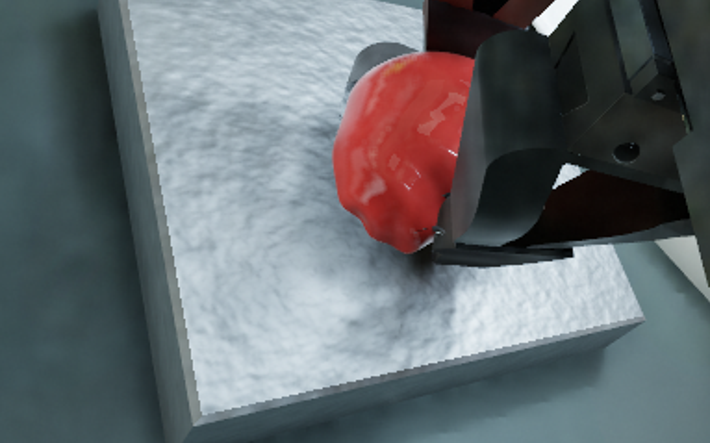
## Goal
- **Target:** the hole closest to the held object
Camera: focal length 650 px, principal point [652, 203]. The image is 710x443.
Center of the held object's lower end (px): [436, 169]
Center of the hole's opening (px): [438, 121]
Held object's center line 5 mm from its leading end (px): [447, 159]
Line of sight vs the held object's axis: 44°
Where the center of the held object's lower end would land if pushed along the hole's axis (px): [422, 188]
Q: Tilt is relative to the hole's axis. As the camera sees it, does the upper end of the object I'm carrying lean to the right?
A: Yes
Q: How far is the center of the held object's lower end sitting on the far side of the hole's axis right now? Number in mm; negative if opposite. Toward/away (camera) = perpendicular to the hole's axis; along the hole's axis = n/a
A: -23.9
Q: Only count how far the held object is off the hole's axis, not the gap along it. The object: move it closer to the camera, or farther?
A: Farther
